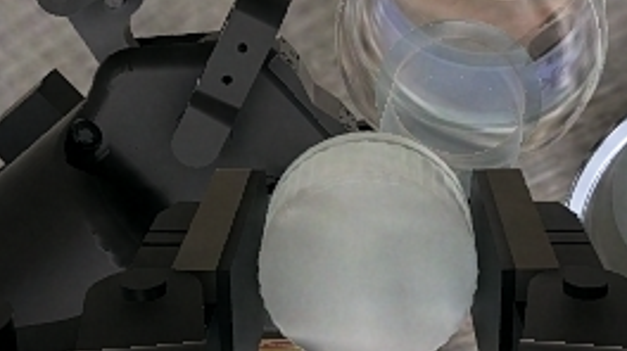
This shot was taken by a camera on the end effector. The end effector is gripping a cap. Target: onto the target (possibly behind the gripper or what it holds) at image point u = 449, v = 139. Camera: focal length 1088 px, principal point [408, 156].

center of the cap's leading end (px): [369, 230]
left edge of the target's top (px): [379, 122]
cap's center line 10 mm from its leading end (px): [367, 258]
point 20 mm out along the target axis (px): [438, 199]
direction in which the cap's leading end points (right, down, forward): [-0.01, -0.33, 0.94]
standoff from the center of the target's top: 33.8 mm
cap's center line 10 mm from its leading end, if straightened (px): [358, 269]
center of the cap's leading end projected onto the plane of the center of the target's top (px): [398, 124]
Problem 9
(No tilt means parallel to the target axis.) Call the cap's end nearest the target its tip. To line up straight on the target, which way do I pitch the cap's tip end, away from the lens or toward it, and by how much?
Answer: Toward the lens, 12°
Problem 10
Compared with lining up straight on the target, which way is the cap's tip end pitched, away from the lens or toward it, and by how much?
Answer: Away from the lens, 12°
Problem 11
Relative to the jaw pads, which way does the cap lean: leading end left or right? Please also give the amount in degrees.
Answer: 1° right
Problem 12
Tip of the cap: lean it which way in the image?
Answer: Right
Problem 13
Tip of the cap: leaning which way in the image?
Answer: Left
